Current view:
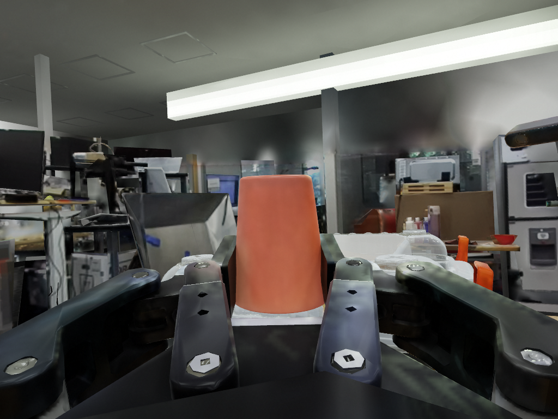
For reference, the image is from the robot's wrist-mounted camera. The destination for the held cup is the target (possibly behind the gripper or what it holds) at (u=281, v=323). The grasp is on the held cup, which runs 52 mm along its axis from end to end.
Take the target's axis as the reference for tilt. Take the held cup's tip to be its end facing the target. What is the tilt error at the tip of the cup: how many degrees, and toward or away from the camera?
3° away from the camera
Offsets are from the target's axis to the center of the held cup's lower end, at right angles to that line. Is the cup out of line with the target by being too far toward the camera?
No
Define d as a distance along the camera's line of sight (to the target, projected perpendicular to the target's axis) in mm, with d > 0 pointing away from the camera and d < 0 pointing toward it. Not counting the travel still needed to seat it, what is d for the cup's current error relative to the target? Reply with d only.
2.4
